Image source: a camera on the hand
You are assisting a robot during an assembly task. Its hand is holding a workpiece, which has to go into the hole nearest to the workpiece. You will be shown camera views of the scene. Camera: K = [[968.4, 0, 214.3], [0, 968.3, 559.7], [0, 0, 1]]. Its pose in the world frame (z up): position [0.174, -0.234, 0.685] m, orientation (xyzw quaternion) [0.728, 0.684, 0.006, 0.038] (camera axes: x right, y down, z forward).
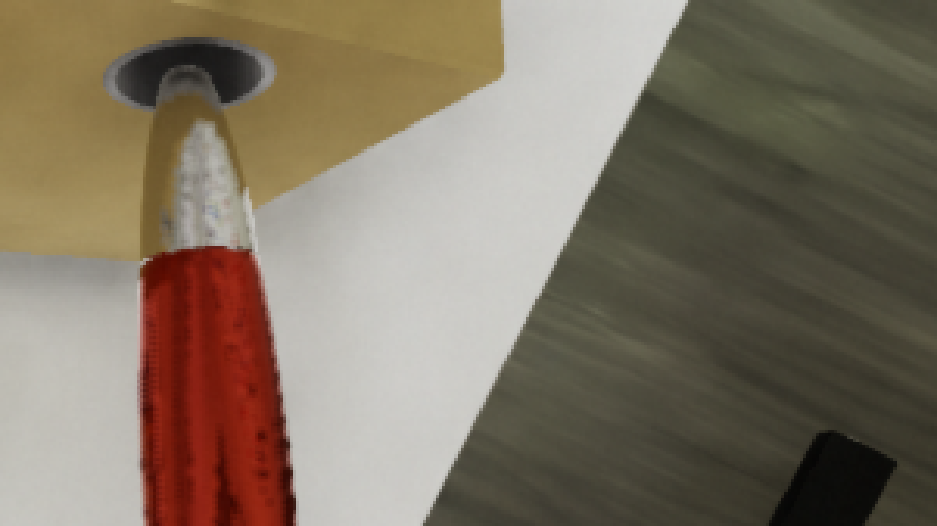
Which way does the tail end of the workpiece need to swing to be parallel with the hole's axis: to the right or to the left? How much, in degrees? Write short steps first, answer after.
Leading end at x=185, y=74
30 mm back along its center line: x=213, y=442
If it were straight, that would be at x=208, y=442
The difference has a component of 5.0 px to the right
At about 11.91 px/mm, that's 5.0 / 11.91 = 0.4 mm
Its tail end leans asin(0.4 / 30) = 1° that way, so its leading end points to the left
Final answer: Left, 1°
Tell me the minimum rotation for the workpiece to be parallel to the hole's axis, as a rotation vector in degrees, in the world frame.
[0, -1, -1]
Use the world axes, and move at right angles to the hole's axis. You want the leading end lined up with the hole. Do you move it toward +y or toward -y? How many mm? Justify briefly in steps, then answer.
Move to the right ≈ 0.3 mm, along [0.00, 1.00, -0.04]
Move away from the viewer ≈ 2.3 mm, along [0.00, -0.04, -1.00]
y: 0.3 × 1.0 + 2.3 × -0.04 = 0.2 mm
Final answer: +y, 0.2 mm
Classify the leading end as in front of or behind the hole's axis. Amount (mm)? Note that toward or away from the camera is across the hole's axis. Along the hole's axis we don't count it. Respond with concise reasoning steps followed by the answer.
Leading end at x=185, y=74, hole at x=189, y=79
Gap along the axis ≈ 0.6 mm
Pushed straight in, it lands at x=184, y=67
Its miss has a component of 12.4 px toward the viewer
Scale that way ≈ 5.35 px/mm
Offset = 12.4 / 5.35 = 2.3 mm
Final answer: In front, 2.3 mm
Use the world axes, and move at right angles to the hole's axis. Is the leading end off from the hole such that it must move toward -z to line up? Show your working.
Move to the right ≈ 0.3 mm, along [0.00, 1.00, -0.04]
Move away from the viewer ≈ 2.3 mm, along [0.00, -0.04, -1.00]
z: 0.3 × -0.04 + 2.3 × -1.0 = -2.3 mm
Final answer: Yes
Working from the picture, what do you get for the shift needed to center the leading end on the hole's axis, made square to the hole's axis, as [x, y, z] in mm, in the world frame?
[0.0, 0.2, -2.3]
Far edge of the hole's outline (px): x=191, y=109
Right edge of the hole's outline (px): x=263, y=74
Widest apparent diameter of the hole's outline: 149 px
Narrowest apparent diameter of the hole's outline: 65 px
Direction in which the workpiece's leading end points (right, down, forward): [-0.08, -0.99, -0.08]
